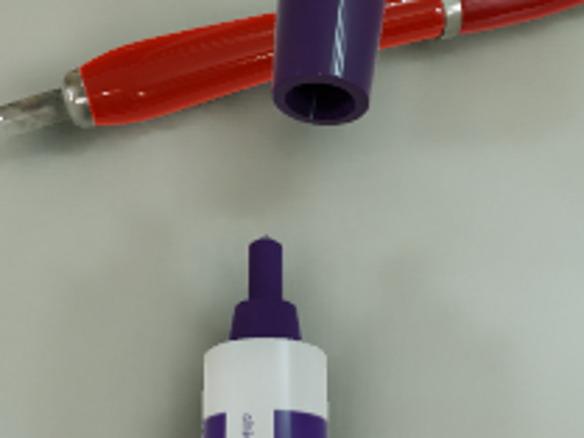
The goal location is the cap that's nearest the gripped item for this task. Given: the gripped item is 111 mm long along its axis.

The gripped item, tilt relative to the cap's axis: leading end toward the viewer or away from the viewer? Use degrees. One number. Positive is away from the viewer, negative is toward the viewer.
6
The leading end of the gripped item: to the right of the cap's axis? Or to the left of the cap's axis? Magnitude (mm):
6 mm left
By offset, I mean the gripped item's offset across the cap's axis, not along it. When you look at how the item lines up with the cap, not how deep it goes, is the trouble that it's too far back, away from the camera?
Yes
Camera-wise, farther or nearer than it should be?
Farther
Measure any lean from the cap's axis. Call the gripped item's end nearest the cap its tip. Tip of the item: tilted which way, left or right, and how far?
7° to the left
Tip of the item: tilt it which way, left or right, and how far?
7° to the right
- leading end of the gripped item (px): (265, 234)
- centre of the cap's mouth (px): (320, 102)
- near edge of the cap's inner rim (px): (323, 83)
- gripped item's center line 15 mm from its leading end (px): (265, 329)
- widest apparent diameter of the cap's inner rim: 71 px
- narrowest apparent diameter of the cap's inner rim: 37 px
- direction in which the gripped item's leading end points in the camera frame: [-0.01, -0.89, 0.46]
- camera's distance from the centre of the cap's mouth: 12.3 cm
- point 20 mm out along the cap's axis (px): (307, 218)
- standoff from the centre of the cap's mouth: 22 mm
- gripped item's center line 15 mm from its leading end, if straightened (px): (252, 331)
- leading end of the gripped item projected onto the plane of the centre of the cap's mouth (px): (282, 108)
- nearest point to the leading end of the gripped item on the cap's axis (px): (305, 231)
